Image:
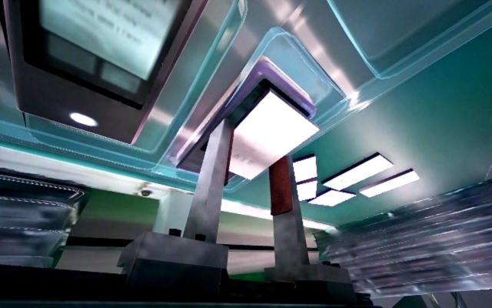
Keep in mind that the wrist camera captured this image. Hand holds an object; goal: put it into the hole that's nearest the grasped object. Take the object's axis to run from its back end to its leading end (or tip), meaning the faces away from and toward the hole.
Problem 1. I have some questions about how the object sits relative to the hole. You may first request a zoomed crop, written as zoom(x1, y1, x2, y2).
zoom(120, 20, 350, 250)
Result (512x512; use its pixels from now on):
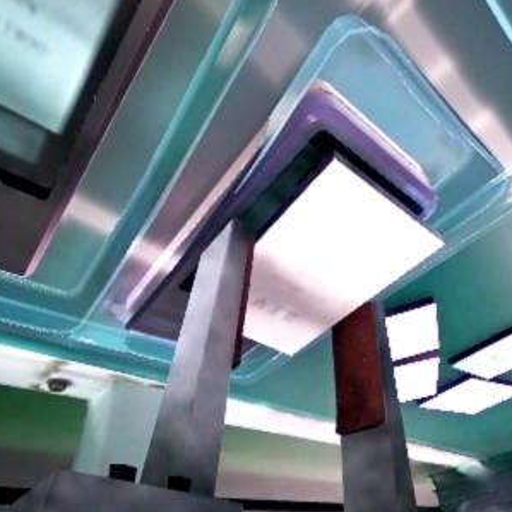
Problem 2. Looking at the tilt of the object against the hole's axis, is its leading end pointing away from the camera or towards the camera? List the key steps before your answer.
Leading end at (306, 271)
10 mm back along its center line: (308, 295)
If it were straight, that would be at (312, 297)
The difference has a component of 2.2 px towards the camera
At about 2.04 px/mm, that's 2.2 / 2.04 = 1.1 mm
Its back end leans asin(1.1 / 10) = 6° that way, so its leading end points away from the camera
Final answer: away
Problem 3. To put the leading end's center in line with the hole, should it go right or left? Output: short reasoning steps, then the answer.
Leading end at (306, 271), hole at (293, 250)
Gap along the axis ≈ 6.8 mm
Pushed straight in, it lands at (302, 254)
Its miss has a component of 8.2 px right
Scale that way ≈ 3.21 px/mm
Offset = 8.2 / 3.21 = 2.6 mm
Final answer: left
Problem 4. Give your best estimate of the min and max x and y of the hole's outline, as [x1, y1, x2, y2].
[174, 124, 427, 324]
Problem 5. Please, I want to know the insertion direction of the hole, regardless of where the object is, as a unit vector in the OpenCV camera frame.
[-0.13, -0.79, 0.60]
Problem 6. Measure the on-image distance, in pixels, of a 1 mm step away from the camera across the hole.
2.2
